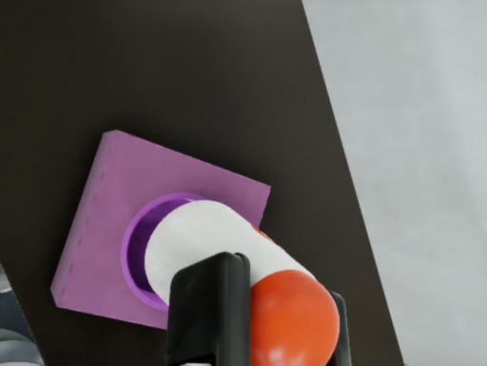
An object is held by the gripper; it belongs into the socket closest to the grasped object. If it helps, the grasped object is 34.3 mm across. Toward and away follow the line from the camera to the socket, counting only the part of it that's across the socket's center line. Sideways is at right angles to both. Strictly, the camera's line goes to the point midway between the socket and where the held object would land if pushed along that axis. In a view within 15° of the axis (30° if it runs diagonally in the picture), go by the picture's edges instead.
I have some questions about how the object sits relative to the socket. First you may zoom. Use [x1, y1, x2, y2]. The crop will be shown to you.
[100, 86, 380, 366]
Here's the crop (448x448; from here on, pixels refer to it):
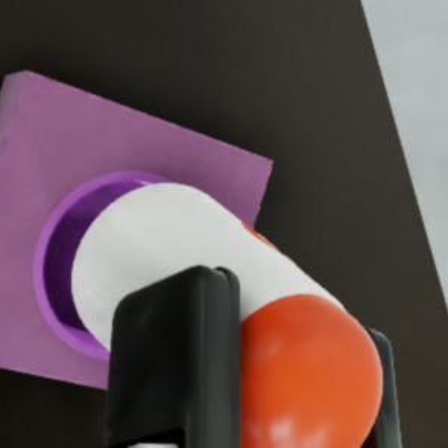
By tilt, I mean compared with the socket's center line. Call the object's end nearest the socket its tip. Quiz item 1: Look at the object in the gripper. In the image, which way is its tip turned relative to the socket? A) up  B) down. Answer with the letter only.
A
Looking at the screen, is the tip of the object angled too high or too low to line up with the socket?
Too high
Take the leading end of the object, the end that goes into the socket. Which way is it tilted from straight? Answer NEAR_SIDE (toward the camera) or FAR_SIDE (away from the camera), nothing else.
NEAR_SIDE
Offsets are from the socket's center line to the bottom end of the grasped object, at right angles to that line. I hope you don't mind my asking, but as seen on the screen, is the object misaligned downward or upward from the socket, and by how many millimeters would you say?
Upward, 2.5 mm
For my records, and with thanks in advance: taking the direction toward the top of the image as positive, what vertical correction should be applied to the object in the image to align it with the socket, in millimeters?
-2.5 mm
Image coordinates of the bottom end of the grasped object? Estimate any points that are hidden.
(151, 263)
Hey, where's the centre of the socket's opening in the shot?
(128, 266)
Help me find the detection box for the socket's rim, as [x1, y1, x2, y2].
[42, 180, 207, 350]
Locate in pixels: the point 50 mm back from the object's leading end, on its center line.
(299, 395)
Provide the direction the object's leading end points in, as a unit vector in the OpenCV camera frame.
[-0.51, -0.28, 0.81]
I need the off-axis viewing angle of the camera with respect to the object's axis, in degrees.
35.6 degrees
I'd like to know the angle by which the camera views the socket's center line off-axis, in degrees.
20.6 degrees
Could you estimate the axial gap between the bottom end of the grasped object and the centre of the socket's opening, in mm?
9.0 mm
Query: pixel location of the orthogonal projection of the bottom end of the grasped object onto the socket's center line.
(143, 273)
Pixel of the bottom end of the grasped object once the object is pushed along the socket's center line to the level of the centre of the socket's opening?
(136, 256)
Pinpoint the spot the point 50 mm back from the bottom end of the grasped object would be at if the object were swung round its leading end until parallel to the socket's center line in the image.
(270, 320)
